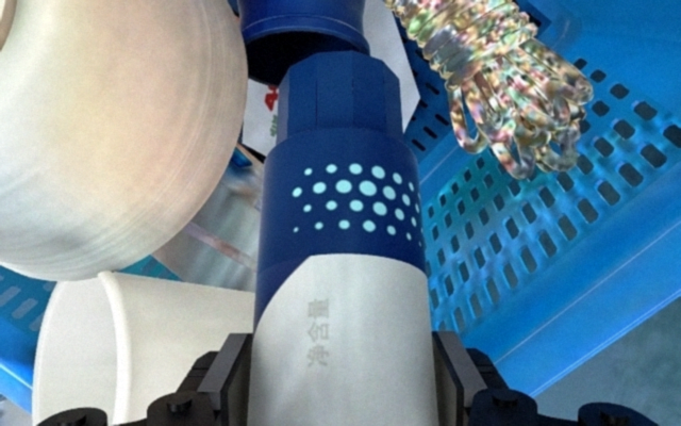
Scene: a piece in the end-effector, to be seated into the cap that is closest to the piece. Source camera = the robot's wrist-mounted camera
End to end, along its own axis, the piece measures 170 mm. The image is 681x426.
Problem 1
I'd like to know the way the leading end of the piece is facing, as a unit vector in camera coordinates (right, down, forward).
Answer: [-0.01, -0.90, 0.44]
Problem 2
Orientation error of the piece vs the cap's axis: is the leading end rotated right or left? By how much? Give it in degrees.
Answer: 1° right
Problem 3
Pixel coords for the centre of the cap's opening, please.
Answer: (301, 62)
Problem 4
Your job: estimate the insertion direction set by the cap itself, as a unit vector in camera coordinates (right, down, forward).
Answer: [-0.02, -0.98, 0.18]
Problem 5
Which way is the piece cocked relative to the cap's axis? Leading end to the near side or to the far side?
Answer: Far side
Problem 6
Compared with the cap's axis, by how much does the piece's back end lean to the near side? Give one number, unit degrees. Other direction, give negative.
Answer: 15
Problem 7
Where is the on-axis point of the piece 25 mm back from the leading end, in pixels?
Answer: (340, 154)
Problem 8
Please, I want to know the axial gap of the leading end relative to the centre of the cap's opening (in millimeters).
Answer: 11.4
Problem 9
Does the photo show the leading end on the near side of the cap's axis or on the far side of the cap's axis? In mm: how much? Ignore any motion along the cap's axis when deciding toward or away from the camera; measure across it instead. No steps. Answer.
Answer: 0.7 mm to the near side
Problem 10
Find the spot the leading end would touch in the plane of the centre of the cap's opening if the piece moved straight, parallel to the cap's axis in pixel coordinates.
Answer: (339, 61)
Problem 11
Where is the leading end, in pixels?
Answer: (339, 92)
